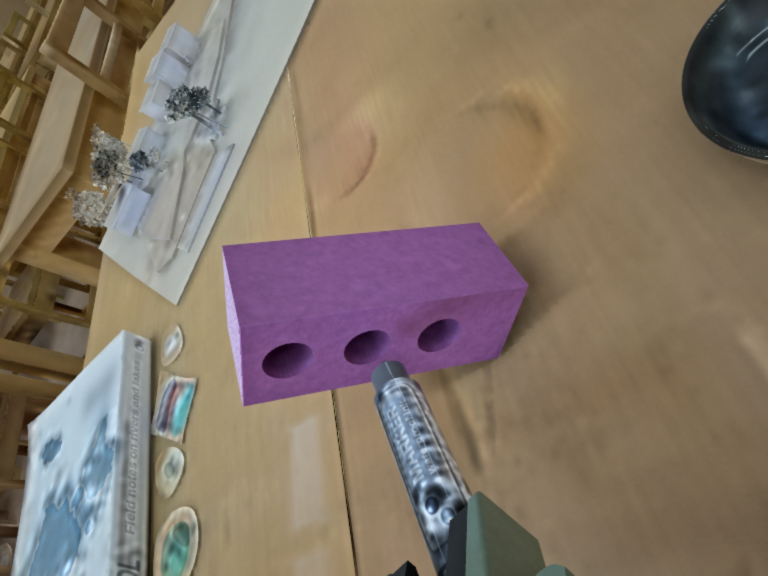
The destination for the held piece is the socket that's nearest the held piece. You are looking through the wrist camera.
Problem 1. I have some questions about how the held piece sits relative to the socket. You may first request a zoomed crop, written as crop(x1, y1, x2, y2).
crop(270, 270, 520, 520)
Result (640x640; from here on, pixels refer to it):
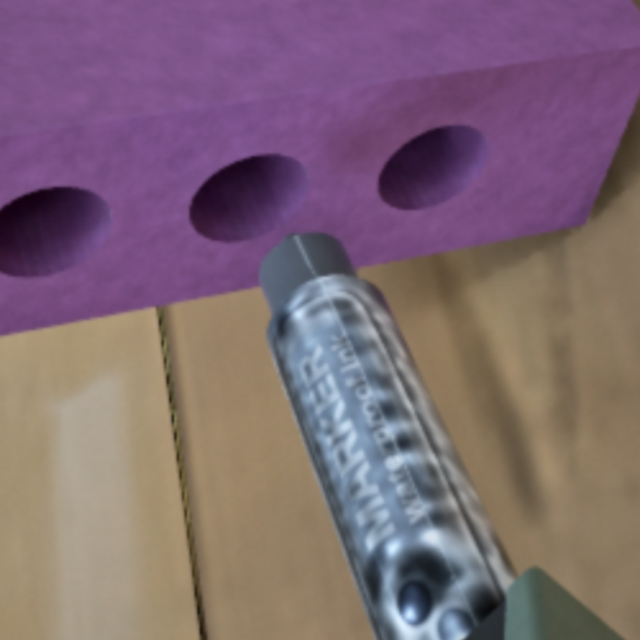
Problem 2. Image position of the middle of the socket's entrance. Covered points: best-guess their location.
(250, 199)
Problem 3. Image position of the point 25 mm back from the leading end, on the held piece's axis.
(337, 348)
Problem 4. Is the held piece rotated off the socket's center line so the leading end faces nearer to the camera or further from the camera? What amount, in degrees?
9 degrees further
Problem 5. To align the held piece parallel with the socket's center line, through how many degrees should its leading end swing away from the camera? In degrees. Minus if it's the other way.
-9
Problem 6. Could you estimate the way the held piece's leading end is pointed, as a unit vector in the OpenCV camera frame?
[-0.28, -0.55, 0.79]
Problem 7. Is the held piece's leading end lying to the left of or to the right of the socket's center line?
Right
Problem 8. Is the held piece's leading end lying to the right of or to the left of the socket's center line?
Right
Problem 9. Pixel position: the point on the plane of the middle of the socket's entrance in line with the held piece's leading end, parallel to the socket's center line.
(269, 191)
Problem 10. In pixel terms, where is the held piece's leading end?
(290, 237)
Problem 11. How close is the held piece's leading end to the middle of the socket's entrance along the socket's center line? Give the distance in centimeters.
1.0 cm
